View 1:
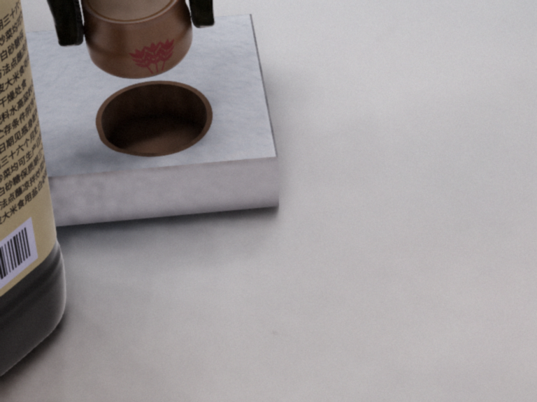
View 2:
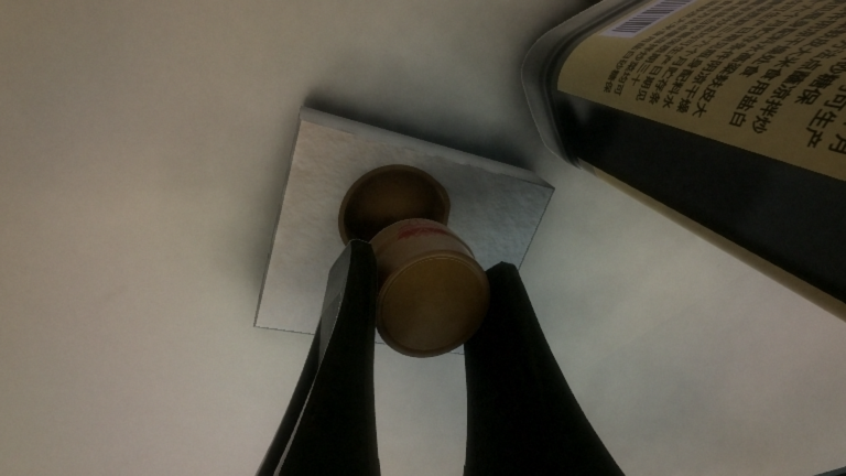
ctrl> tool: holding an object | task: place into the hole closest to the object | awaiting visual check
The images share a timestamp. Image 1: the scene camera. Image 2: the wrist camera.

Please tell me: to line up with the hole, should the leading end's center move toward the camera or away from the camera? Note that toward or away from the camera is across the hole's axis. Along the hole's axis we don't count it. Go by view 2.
toward
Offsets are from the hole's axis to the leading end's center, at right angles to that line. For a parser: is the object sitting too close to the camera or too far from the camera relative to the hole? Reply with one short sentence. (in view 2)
It is too far from the camera.
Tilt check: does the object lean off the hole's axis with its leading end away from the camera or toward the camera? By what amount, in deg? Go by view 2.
1° away
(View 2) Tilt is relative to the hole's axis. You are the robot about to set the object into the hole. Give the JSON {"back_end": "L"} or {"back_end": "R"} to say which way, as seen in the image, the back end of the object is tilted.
{"back_end": "R"}
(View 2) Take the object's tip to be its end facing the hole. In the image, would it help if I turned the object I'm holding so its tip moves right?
Yes
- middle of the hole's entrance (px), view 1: (153, 117)
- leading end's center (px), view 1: (140, 43)
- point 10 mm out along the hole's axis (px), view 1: (151, 94)
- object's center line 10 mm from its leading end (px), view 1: (136, 20)
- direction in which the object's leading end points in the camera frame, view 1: [0.06, 0.66, 0.75]
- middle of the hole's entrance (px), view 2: (395, 218)
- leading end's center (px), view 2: (411, 269)
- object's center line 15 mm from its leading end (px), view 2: (426, 293)
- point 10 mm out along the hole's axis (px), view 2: (400, 230)
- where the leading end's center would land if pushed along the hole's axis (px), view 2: (397, 232)
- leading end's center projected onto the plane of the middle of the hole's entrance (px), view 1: (146, 108)
